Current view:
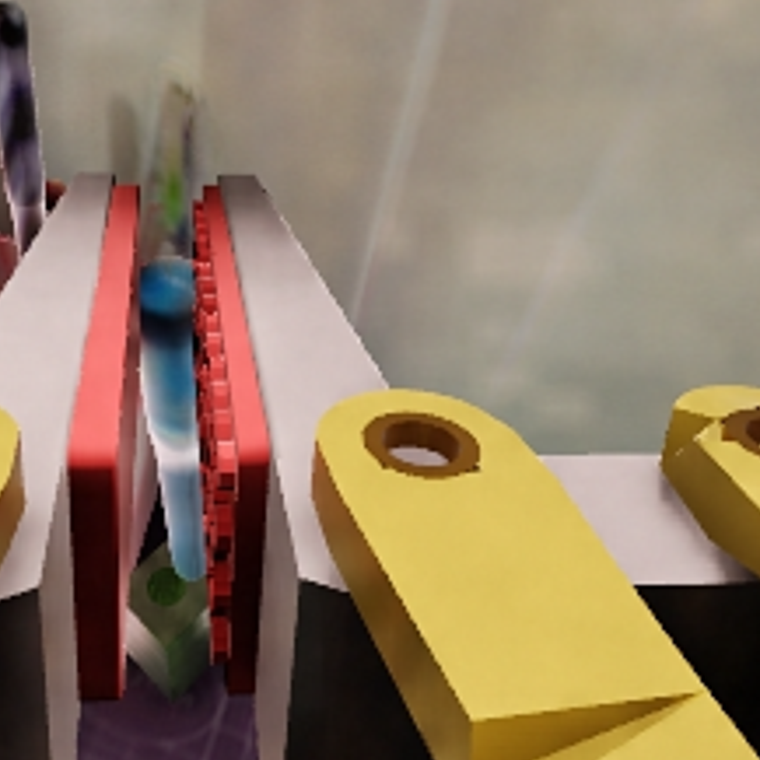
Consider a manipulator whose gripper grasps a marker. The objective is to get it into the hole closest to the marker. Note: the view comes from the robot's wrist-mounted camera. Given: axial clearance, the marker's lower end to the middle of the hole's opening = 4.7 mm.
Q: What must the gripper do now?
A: Tilt the marker's tail end 5 degrees away from the viewer, pivoting on its lower end. Move the marker 6.6 mm to the left. Then push it straight in.

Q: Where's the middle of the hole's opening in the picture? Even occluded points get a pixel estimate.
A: [166, 586]

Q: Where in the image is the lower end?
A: [193, 578]

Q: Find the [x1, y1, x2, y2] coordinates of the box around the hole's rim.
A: [147, 567, 186, 606]

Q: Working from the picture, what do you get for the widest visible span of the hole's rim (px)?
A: 40 px

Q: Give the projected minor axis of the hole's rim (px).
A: 38 px

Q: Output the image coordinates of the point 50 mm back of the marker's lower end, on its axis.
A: [187, 508]

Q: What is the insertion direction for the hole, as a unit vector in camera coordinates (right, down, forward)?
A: [-0.01, 0.63, 0.78]

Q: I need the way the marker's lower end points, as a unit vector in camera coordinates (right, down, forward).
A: [-0.01, 0.56, 0.83]

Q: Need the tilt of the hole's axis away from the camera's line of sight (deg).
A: 20 degrees

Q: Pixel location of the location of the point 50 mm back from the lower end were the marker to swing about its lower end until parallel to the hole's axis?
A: [189, 487]

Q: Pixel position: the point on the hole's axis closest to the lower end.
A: [165, 579]

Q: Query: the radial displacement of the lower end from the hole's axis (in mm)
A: 6.6 mm

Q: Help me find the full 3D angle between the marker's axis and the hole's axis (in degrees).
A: 5 degrees
